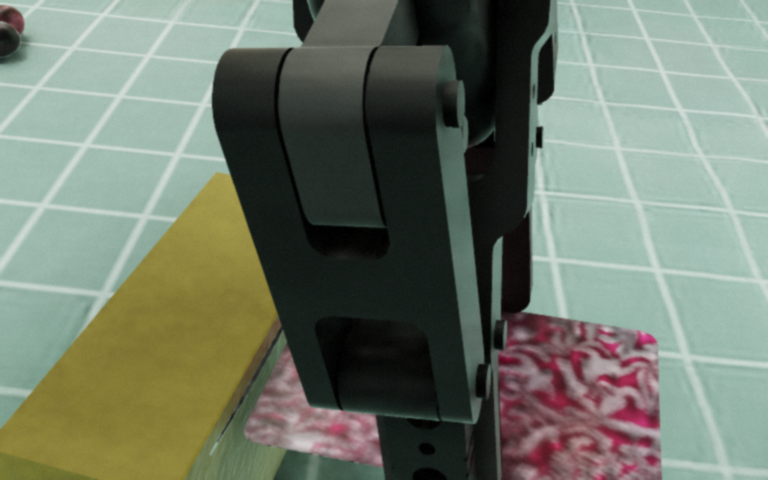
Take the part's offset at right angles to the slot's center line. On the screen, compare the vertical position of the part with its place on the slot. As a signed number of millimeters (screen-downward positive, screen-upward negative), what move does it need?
+1.0 mm
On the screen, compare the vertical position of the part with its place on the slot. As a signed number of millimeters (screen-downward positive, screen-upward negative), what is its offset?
-1.0 mm
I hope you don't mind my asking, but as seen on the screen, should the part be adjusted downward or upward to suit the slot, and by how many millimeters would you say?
Downward, 1.0 mm
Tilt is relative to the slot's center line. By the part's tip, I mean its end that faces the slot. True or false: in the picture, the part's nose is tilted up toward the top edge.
False
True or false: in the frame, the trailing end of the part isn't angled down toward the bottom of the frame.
True
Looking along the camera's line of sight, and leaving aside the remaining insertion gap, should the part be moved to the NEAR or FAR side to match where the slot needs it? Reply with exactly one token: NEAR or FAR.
NEAR
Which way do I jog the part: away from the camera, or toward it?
toward
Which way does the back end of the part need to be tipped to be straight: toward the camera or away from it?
The back end needs to be tipped away from the camera.
